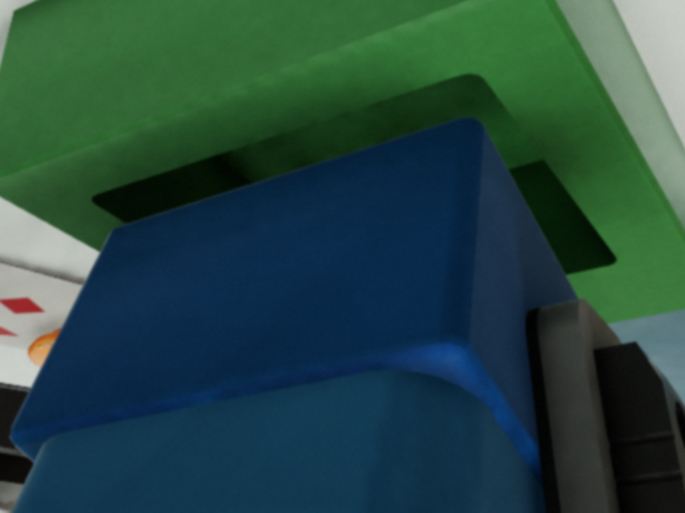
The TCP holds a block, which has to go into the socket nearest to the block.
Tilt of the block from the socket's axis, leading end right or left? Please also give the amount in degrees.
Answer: Right, 9°
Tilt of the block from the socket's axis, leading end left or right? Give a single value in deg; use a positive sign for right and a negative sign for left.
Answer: 9
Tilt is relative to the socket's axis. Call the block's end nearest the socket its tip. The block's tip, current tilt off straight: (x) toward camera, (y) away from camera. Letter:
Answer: y
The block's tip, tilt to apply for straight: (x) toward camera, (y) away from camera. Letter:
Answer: x
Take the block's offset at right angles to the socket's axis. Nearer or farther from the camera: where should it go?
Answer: farther
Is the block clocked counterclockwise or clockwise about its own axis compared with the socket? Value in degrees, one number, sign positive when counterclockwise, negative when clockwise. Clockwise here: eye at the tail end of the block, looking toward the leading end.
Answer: 1
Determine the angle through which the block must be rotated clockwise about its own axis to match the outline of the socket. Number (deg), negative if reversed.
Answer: 1
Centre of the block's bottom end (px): [374, 311]
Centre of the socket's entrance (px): [369, 232]
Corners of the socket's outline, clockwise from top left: [84, 198], [477, 69], [620, 263], [305, 331]
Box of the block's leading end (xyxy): [108, 106, 634, 449]
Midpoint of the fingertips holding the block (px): [340, 384]
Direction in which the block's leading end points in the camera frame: [0.17, -0.62, 0.77]
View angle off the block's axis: 50°
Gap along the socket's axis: 14.7 mm
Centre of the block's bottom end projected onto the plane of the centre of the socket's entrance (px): [372, 229]
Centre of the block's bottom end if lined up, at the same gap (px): [372, 314]
